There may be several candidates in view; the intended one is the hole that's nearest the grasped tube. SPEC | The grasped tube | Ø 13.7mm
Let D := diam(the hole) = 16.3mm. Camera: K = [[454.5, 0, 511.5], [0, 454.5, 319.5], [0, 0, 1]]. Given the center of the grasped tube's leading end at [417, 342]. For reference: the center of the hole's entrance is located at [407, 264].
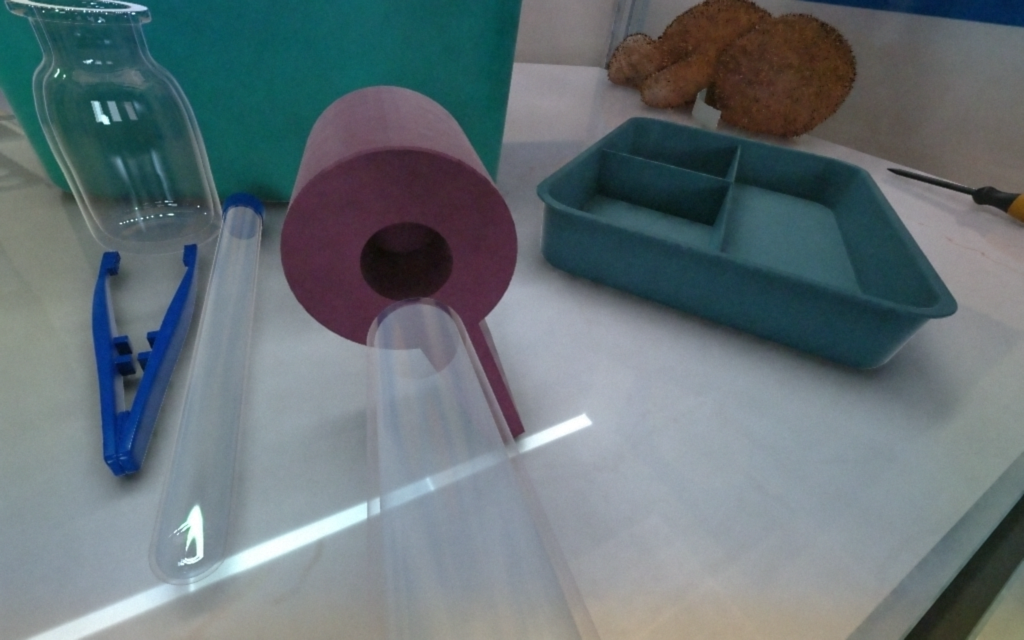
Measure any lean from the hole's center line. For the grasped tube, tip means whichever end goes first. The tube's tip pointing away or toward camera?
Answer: away
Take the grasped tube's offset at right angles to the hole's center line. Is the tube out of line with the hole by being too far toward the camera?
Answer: Yes
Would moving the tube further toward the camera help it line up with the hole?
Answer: No
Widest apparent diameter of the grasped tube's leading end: 99 px
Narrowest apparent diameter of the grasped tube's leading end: 86 px
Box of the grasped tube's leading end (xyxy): [366, 296, 465, 384]
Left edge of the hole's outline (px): [360, 270]
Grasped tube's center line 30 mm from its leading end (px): [452, 504]
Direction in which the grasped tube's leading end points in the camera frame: [-0.28, -0.41, 0.87]
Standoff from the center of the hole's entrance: 22.6 mm
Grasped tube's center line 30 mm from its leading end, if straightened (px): [449, 553]
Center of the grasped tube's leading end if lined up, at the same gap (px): [420, 345]
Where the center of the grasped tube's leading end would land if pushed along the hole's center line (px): [405, 261]
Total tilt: 13 degrees
